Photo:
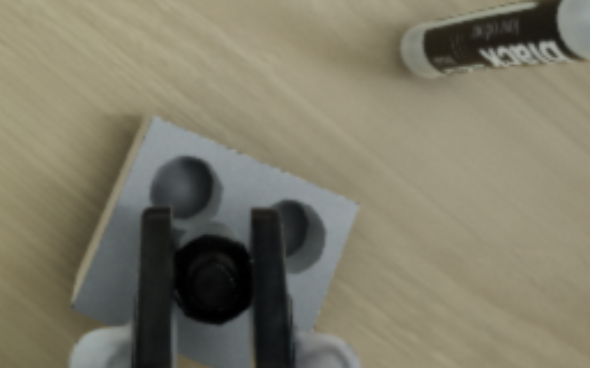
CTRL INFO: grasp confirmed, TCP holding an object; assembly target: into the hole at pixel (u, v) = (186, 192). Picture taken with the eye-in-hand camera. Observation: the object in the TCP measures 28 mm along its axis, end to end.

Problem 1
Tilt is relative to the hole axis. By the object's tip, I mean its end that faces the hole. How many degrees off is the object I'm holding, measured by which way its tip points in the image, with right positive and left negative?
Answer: 7°
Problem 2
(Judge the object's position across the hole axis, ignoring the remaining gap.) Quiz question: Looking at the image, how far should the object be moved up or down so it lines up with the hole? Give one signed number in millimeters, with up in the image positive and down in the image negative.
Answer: +13.0 mm
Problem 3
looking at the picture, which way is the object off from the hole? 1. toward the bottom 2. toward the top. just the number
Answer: 1
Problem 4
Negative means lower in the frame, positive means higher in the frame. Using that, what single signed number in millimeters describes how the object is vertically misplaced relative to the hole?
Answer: -13.0 mm
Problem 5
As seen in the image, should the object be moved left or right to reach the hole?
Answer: Left
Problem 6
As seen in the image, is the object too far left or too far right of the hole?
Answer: Too far right
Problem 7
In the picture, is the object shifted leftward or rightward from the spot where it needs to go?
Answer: It's shifted rightward.
